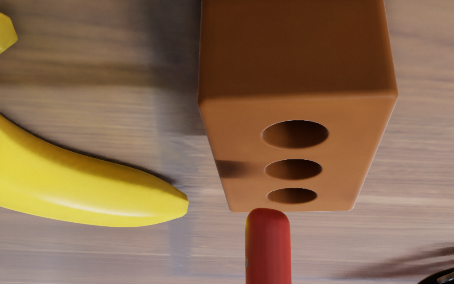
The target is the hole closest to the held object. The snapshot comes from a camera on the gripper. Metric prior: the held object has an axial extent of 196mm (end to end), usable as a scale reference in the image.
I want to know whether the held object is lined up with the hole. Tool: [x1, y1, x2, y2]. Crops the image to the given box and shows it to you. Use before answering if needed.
[140, 94, 330, 284]
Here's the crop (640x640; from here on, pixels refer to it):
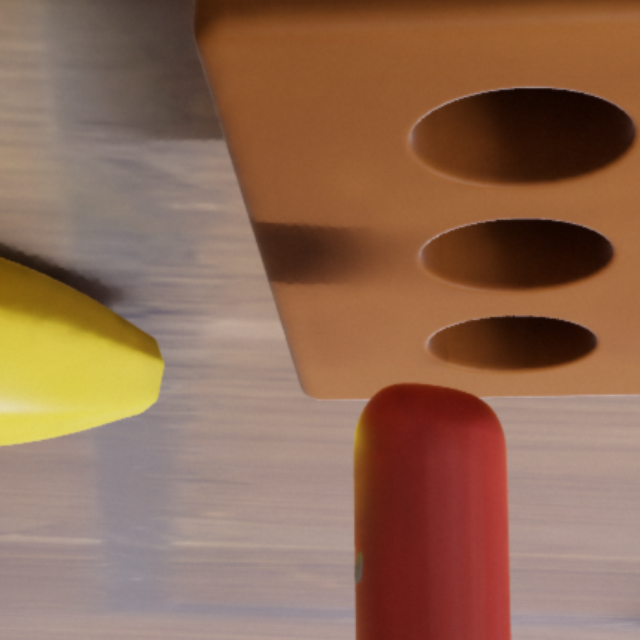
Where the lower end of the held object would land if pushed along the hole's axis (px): [425, 251]
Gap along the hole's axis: 15.2 mm
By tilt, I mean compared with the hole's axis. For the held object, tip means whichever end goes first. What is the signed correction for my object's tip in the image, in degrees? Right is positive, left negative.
-5°
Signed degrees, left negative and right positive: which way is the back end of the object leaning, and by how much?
-5°
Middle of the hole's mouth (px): [515, 257]
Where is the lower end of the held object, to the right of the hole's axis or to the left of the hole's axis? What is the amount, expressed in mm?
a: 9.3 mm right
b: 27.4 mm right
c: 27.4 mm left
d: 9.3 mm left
d
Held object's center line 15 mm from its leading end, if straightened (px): [432, 540]
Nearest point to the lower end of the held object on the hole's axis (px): [522, 396]
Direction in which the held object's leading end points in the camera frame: [0.10, -0.89, 0.44]
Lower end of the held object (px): [428, 391]
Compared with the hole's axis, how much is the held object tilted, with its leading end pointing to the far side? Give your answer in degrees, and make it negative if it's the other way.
1
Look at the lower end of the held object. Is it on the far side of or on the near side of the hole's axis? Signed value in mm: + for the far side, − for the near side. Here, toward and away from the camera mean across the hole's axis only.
-2.2
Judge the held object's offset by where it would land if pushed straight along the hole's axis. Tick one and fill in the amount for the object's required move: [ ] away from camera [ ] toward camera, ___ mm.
Away from camera, 2.2 mm
